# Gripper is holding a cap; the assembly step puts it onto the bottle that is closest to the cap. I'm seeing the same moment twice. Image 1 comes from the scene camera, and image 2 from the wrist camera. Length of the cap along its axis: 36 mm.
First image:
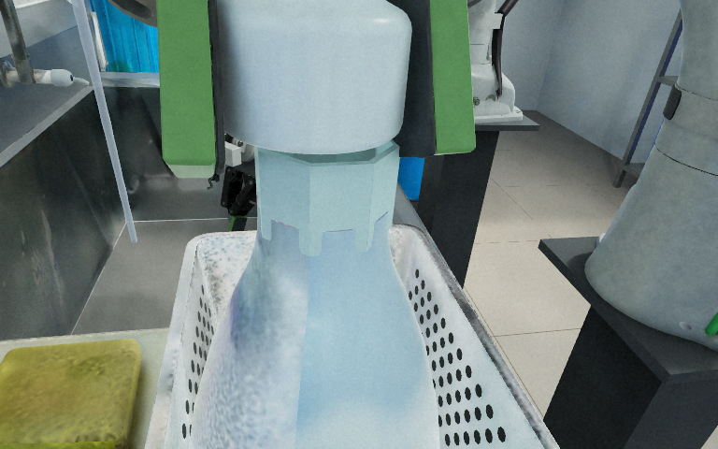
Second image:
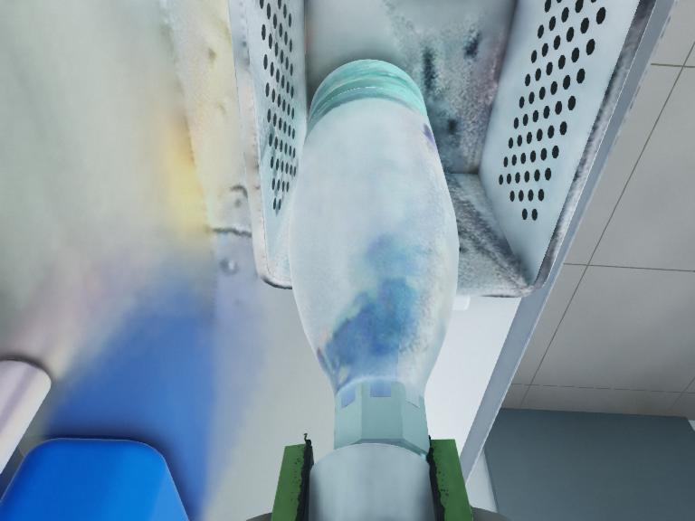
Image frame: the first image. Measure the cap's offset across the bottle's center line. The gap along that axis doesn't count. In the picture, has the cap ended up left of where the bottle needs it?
Yes
